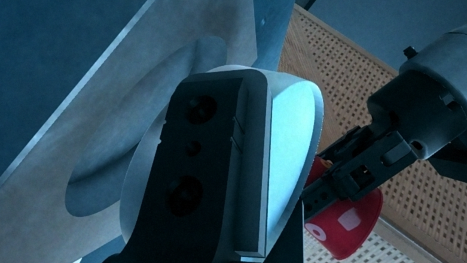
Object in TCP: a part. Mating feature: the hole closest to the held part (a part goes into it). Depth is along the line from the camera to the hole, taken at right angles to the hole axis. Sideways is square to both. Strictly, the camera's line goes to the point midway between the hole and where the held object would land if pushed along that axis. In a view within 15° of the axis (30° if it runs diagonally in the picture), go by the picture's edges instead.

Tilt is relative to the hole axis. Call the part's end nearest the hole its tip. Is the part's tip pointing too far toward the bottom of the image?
Yes
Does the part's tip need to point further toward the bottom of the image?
No
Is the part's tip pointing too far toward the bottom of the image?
Yes
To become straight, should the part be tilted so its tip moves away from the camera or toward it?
It should be tilted so its tip moves toward the camera.
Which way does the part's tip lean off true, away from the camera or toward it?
Away
